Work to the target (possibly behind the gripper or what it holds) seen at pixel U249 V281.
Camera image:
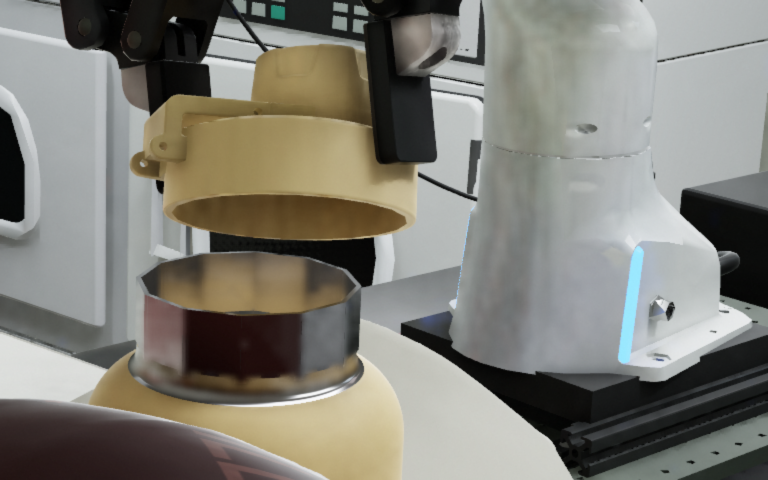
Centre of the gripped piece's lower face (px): x=289, y=218
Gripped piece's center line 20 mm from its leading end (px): x=292, y=147
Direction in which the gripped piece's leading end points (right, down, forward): [-0.03, 0.98, -0.18]
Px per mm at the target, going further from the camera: 1.0
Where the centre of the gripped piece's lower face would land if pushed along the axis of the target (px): x=287, y=289
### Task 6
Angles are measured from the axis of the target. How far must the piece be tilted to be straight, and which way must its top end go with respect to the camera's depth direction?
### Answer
26 degrees, top end toward the camera
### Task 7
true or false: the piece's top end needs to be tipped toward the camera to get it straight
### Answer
true
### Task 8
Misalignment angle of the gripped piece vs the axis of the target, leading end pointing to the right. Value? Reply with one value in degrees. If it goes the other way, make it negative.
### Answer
-1
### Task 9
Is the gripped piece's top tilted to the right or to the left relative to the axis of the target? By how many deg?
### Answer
1° right
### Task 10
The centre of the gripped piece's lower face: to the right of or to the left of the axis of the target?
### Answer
Right
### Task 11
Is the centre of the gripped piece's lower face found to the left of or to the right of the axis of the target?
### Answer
Right
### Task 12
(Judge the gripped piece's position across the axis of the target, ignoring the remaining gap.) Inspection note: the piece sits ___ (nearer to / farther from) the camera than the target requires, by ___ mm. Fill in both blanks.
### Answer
Nearer to, 6.2 mm
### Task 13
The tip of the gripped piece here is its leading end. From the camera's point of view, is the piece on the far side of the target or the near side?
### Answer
The near side
